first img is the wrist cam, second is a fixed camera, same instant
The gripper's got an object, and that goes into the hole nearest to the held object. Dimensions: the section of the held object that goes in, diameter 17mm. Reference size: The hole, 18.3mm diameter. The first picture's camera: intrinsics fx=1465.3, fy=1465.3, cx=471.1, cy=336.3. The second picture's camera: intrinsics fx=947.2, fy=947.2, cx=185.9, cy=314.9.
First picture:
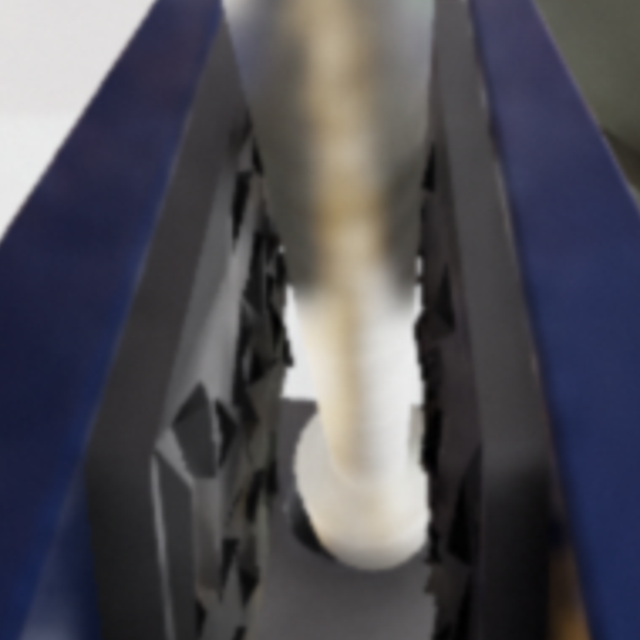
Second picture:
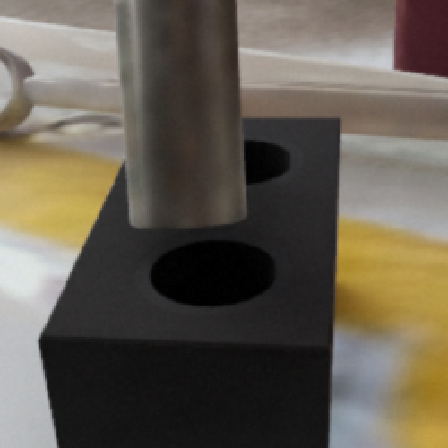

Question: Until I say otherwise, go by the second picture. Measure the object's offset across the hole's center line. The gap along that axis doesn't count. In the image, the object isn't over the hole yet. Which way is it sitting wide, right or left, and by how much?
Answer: Left, 3 mm
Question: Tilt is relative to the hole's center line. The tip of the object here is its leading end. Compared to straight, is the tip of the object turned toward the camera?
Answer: Yes
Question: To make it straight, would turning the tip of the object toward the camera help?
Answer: No
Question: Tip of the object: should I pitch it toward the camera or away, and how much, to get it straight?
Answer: Away, 22°
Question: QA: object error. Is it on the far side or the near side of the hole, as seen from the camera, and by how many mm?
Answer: Far side, 5 mm
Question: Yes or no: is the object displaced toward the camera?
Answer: No
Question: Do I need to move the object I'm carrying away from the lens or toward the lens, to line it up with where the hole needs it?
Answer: I need to move it toward the lens.
